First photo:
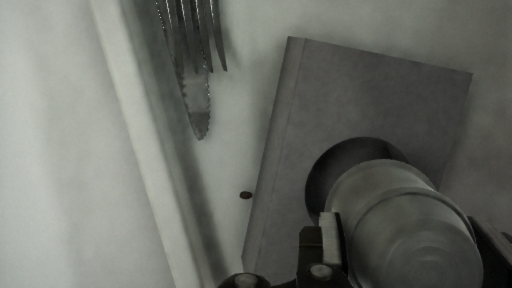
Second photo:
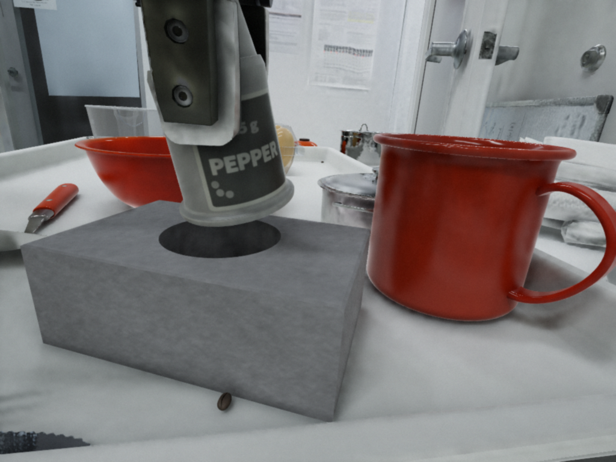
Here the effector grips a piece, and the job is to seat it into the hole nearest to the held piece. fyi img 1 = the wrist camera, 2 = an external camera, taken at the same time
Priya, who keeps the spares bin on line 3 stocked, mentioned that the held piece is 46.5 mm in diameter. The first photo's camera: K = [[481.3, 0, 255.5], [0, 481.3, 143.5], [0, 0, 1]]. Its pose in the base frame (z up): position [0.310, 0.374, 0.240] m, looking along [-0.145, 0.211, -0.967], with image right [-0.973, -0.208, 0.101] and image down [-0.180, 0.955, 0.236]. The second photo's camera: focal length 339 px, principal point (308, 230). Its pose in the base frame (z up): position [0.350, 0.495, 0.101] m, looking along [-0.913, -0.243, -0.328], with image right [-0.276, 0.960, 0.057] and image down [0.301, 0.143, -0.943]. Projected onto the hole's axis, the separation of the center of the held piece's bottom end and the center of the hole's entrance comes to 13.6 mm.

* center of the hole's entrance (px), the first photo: (360, 191)
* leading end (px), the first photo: (381, 216)
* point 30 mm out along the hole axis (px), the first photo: (385, 218)
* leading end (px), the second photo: (238, 200)
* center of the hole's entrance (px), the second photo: (222, 234)
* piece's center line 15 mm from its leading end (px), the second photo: (230, 165)
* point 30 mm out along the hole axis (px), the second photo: (220, 160)
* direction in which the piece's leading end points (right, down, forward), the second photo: [0.12, 0.86, 0.49]
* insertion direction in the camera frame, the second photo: [-0.06, 0.94, 0.33]
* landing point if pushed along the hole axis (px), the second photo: (239, 231)
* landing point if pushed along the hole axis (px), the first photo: (370, 204)
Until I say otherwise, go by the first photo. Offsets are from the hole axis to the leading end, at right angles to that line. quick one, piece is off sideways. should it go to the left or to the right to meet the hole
to the left
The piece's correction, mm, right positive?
-4.9 mm
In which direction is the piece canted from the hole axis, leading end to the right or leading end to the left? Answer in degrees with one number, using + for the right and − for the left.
10.8
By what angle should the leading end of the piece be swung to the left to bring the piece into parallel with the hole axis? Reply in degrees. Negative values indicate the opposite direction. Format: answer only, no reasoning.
10.8
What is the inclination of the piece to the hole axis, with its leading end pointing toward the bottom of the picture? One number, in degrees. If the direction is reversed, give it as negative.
9.5
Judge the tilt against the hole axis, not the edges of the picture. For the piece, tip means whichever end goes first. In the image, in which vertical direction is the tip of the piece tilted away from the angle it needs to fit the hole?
Down
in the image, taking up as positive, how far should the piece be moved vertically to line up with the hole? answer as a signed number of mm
+5.7 mm
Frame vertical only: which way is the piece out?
Toward the bottom
